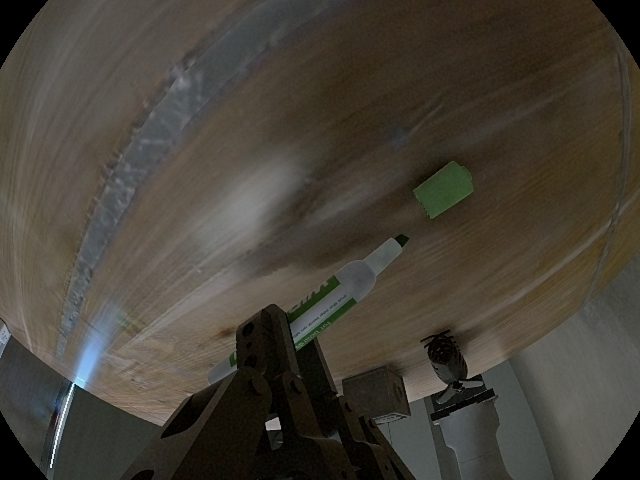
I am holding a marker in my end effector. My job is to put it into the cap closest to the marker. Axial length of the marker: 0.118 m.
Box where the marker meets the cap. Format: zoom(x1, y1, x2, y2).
zoom(370, 170, 510, 310)
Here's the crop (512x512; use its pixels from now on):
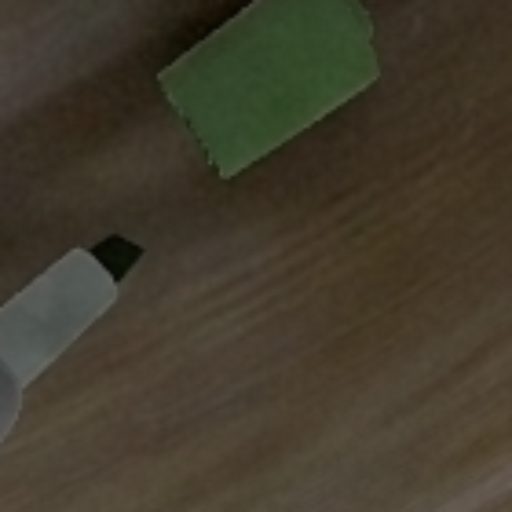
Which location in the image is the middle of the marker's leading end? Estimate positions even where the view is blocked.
(140,241)
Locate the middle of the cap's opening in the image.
(190,128)
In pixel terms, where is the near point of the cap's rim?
(191,124)
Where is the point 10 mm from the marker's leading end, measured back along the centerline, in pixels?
(81,294)
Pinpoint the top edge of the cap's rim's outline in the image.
(160,83)
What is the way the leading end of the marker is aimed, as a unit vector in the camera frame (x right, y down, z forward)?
[0.77, -0.64, 0.00]
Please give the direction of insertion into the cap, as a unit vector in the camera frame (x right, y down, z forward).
[0.76, -0.54, -0.36]
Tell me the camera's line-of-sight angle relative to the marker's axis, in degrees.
74.0
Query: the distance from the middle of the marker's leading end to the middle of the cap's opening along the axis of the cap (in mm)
13.2
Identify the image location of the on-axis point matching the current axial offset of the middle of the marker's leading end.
(106,186)
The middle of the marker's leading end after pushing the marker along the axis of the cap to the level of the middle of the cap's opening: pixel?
(227,181)
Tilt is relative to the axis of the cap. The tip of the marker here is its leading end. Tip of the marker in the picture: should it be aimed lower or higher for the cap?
lower
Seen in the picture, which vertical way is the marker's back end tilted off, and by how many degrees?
Down, 7.5°
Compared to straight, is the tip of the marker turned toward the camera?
No
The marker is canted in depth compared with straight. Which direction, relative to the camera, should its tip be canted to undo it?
Toward the camera
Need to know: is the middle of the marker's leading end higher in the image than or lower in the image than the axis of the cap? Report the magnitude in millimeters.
8.0 mm lower
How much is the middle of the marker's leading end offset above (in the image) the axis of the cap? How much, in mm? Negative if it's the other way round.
-8.0
